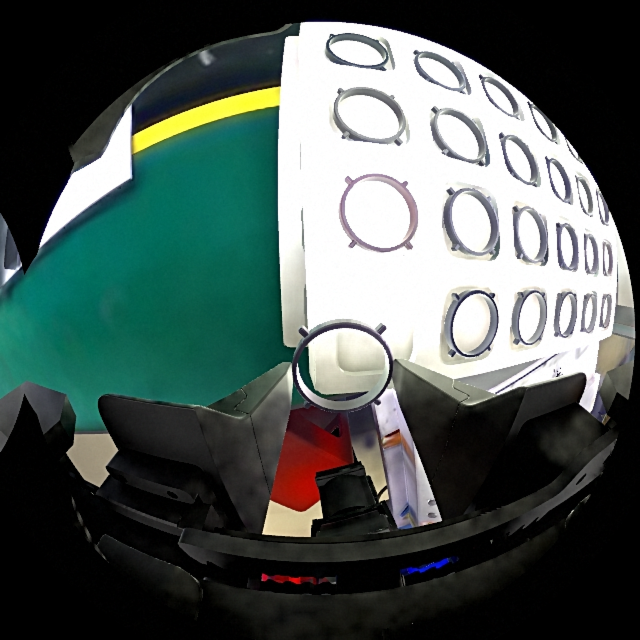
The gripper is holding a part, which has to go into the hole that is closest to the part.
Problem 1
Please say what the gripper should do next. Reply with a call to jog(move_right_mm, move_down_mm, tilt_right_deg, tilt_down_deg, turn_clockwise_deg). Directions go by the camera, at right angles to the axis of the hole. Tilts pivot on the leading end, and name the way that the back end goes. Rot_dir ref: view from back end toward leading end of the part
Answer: jog(25.6, -11.1, 6, -7, 0)
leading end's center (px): (342, 365)
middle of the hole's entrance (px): (379, 330)
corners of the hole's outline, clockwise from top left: (334, 284), (420, 284), (415, 370), (335, 377)
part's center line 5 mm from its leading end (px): (343, 370)
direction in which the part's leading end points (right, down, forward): [0.00, -0.28, 0.96]
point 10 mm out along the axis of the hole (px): (385, 334)
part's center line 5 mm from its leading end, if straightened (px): (344, 368)
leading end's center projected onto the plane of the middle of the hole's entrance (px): (334, 351)
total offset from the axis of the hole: 28 mm
